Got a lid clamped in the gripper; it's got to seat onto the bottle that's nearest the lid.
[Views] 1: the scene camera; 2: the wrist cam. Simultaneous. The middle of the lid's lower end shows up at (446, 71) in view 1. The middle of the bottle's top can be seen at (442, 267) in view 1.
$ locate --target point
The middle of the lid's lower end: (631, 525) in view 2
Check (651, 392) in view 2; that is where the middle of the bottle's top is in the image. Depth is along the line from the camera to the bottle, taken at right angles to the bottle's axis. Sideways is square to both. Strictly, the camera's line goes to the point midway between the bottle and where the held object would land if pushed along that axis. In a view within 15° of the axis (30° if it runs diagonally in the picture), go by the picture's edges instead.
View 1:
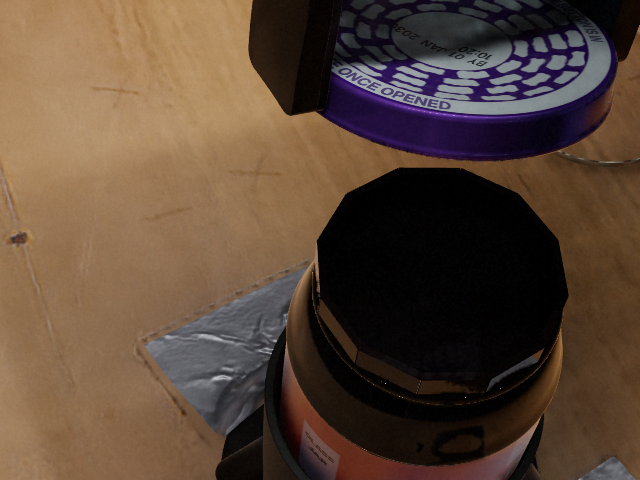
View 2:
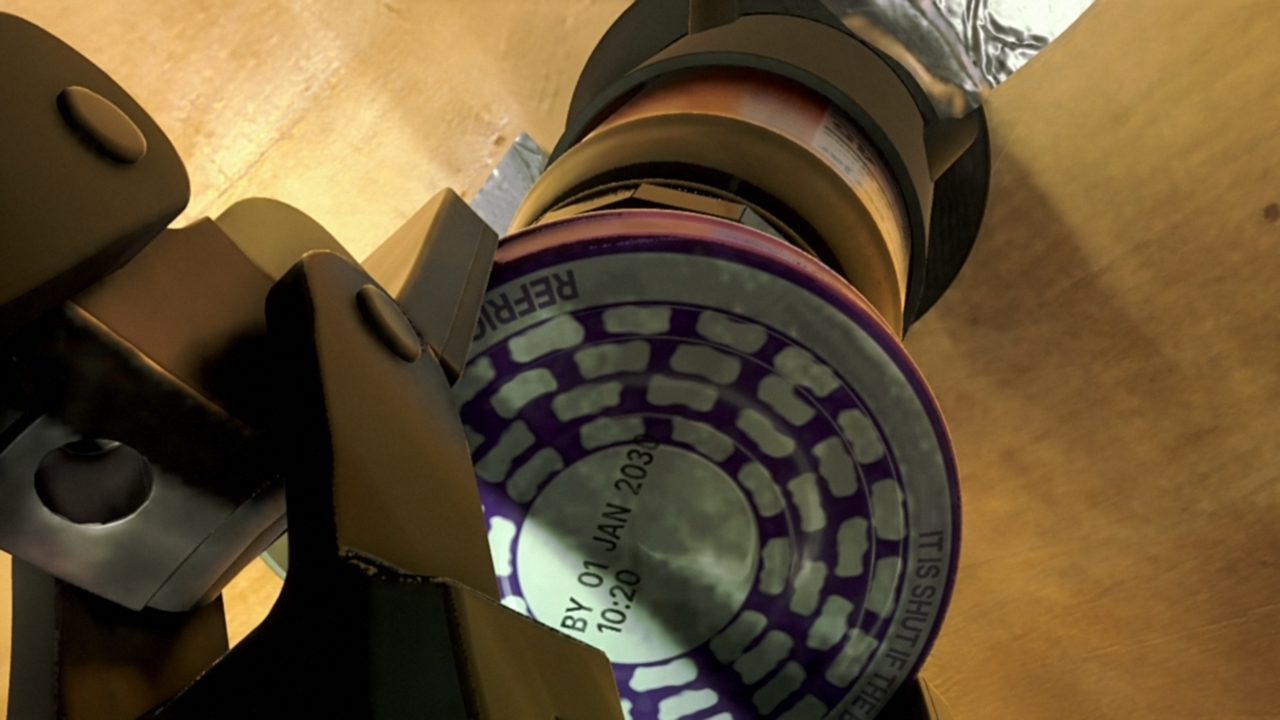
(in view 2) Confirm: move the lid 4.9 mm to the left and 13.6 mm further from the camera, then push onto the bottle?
Not yet. Tilt the lid's tail end 16° to the left and 13° further from the camera, pivoting on its leading end. Then make that move, and guide it straight on.
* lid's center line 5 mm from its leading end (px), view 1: (450, 49)
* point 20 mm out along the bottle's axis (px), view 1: (456, 221)
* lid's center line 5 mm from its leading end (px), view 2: (637, 547)
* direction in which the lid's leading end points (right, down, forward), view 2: [-0.12, -0.31, 0.94]
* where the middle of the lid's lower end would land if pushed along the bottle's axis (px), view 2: (718, 332)
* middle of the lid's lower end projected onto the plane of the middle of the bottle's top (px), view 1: (410, 222)
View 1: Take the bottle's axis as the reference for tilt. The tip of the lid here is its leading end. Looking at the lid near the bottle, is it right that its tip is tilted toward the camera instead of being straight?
Yes
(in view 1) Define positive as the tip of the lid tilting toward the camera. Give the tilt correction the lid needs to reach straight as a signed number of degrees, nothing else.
-20
